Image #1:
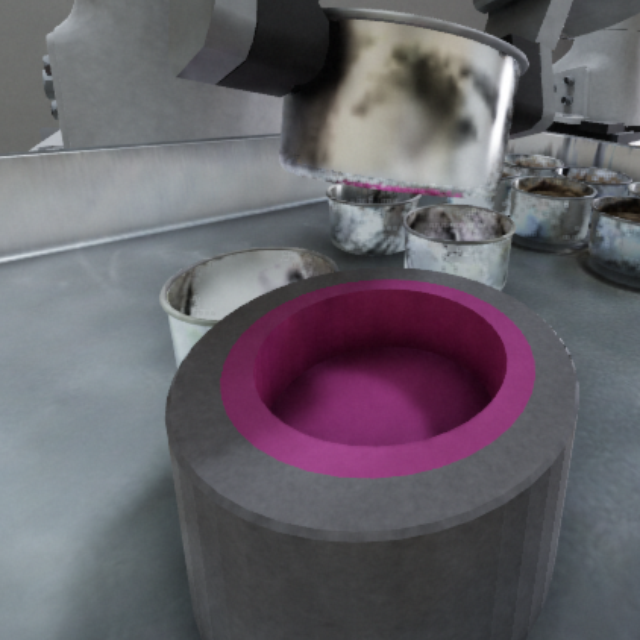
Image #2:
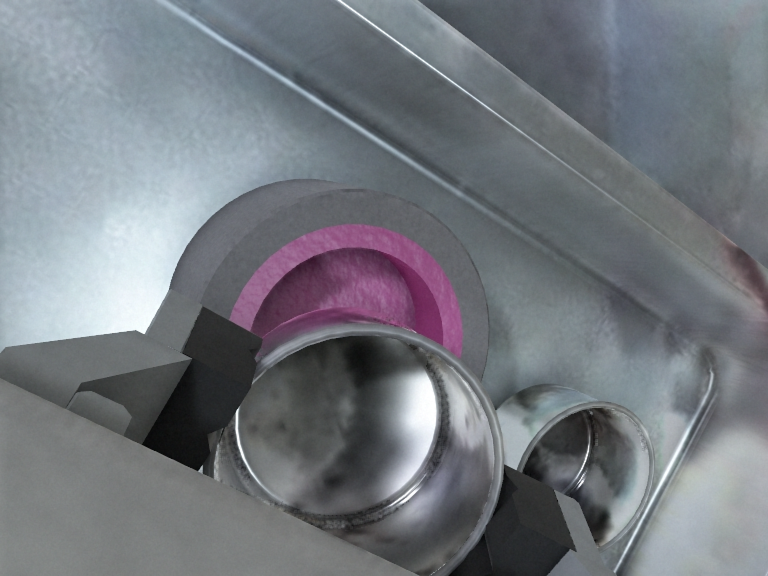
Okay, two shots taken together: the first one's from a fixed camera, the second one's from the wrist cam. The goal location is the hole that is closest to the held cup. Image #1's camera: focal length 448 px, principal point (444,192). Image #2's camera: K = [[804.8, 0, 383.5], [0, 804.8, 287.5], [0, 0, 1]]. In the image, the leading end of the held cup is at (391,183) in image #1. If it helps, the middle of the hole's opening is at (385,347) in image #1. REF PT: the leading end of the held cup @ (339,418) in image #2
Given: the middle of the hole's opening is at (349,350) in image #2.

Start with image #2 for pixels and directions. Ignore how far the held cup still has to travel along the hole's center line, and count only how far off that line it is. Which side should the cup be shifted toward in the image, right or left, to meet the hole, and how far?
Right, 11.1 mm
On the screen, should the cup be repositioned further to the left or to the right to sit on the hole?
It should be repositioned further to the right.
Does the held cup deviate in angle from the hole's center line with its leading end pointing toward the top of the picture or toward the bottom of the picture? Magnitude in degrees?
2° down
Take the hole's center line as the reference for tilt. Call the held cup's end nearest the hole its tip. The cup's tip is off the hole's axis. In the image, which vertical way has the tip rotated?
Down
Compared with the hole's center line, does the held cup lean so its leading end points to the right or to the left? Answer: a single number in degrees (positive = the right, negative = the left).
+12
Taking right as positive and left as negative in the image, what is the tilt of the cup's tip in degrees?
12°
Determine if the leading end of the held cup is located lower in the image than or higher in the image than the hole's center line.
Lower
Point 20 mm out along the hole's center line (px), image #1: (386,239)
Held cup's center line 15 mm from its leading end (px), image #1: (401,100)
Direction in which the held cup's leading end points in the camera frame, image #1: [-0.13, 0.99, 0.08]
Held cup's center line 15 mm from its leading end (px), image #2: (350,450)
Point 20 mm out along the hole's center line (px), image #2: (386,378)
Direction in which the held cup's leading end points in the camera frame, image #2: [-0.17, -0.17, 0.97]
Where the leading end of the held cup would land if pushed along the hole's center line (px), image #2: (297,374)
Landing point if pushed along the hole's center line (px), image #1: (389,311)
